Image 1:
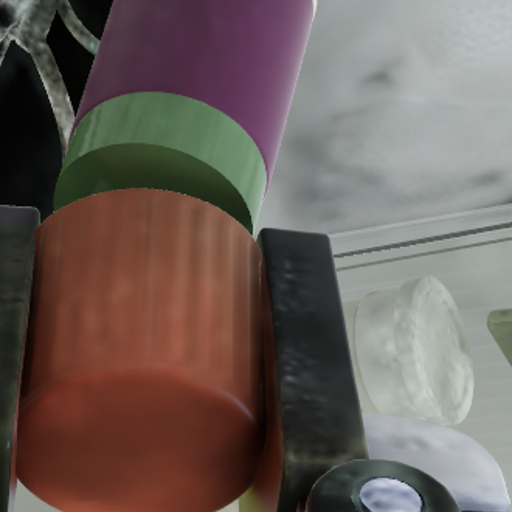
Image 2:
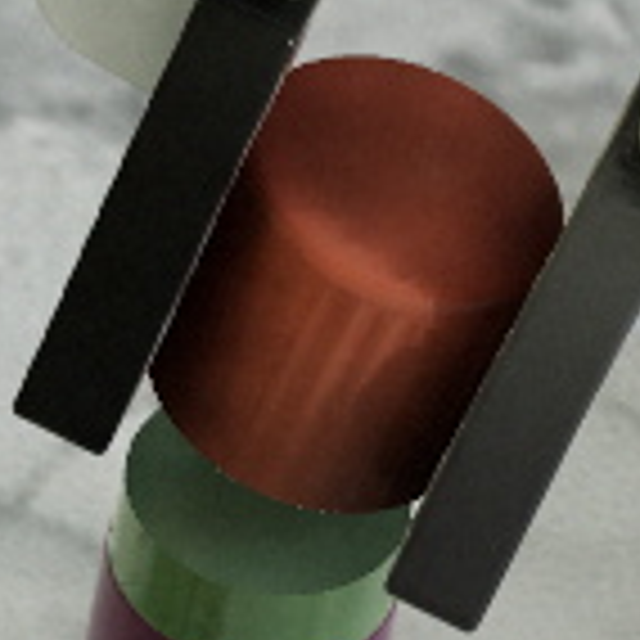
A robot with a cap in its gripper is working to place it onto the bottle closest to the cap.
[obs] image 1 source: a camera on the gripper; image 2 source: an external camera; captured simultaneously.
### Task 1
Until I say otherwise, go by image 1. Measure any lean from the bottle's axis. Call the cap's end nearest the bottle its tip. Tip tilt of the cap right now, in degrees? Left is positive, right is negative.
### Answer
+9.8°

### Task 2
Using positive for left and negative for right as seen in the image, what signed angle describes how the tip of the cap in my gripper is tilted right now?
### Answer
9.8°

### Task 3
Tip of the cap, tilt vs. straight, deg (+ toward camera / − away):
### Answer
-3.0°

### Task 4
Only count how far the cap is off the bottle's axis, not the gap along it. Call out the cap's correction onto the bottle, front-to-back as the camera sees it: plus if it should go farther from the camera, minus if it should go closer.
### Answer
+2 mm

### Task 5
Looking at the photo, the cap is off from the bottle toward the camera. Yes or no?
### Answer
Yes

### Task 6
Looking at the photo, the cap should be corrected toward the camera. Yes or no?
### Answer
No

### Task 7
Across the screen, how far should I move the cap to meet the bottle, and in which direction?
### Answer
1 mm to the left

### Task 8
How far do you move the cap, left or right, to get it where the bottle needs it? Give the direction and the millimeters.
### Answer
1 mm left
